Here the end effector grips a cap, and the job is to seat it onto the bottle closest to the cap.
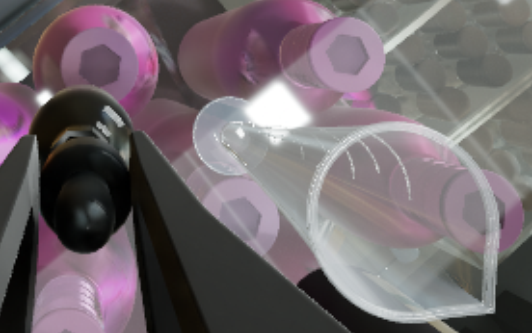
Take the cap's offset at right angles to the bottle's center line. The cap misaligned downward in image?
Yes
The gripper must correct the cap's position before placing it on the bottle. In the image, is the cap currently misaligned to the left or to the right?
To the right
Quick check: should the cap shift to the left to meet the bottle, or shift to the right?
It should shift to the left.
